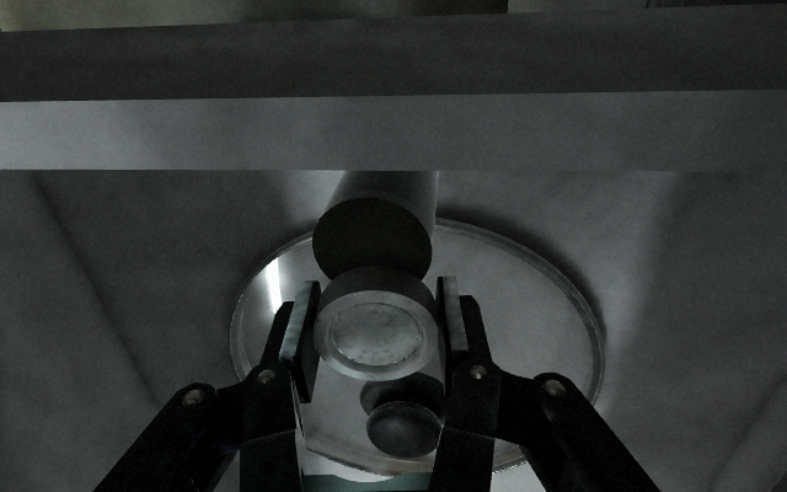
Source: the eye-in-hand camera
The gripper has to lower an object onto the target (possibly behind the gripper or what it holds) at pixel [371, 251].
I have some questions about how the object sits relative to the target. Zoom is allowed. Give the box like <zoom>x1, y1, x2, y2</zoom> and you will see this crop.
<zoom>210, 110, 550, 450</zoom>
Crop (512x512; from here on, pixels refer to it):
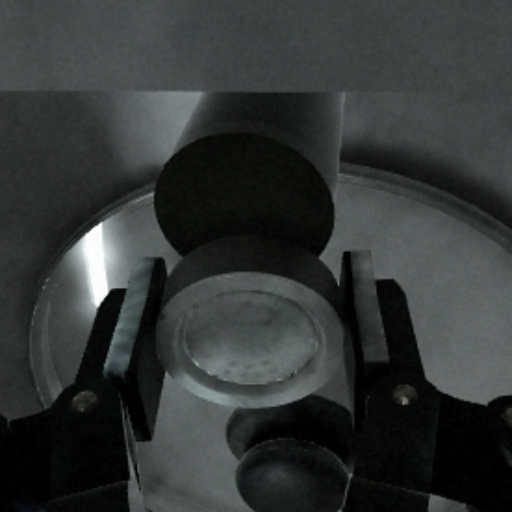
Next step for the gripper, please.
Swing the object's rear end 5.8° to the left, pivoting on its leading end. Move the object 6.7 mm to the left and 19.0 mm toward the viewer. Then guide it straight on.
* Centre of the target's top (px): (243, 213)
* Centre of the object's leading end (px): (252, 305)
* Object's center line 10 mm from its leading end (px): (250, 337)
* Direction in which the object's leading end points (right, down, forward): [0.01, -0.57, 0.82]
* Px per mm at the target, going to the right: 4.5
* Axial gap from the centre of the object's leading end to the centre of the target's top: 7.9 mm
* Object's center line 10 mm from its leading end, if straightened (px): (246, 336)
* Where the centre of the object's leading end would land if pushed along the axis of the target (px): (257, 283)
